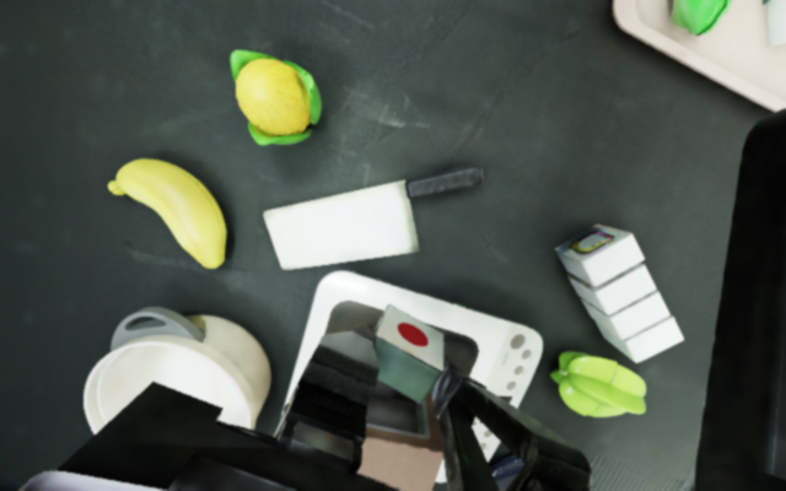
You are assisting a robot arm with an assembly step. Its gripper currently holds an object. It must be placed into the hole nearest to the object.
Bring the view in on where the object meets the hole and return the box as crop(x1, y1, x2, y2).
crop(210, 271, 430, 491)
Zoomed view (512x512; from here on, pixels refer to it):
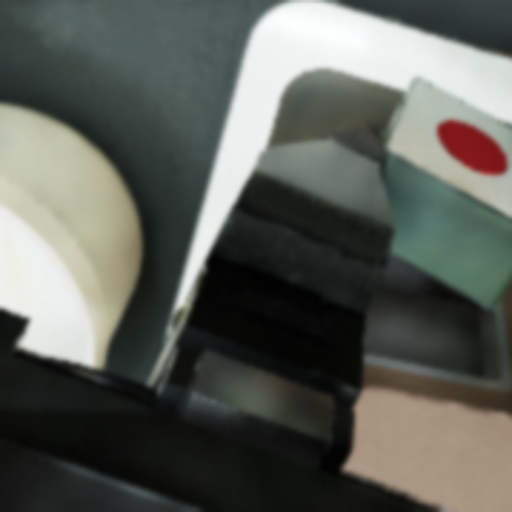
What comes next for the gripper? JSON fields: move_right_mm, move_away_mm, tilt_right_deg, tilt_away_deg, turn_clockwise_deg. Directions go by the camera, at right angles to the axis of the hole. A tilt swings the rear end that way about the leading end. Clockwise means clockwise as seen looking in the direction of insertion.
{"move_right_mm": 4.4, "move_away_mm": 9.2, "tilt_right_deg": -13, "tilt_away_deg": 1, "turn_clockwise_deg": -9}
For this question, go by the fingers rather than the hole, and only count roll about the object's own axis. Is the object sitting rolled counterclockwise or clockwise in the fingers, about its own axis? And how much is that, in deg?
9° clockwise
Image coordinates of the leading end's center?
x=430, y=218
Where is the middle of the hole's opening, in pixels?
x=424, y=304
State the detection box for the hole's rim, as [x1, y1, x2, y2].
[343, 240, 503, 382]
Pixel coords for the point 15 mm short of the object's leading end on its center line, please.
x=459, y=169
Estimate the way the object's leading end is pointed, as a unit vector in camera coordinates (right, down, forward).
[-0.44, 0.86, 0.26]
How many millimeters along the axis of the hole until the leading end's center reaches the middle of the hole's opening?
30.6 mm
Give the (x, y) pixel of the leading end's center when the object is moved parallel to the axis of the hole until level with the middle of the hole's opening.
x=400, y=324
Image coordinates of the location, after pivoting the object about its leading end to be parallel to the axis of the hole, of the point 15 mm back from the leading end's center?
x=445, y=163
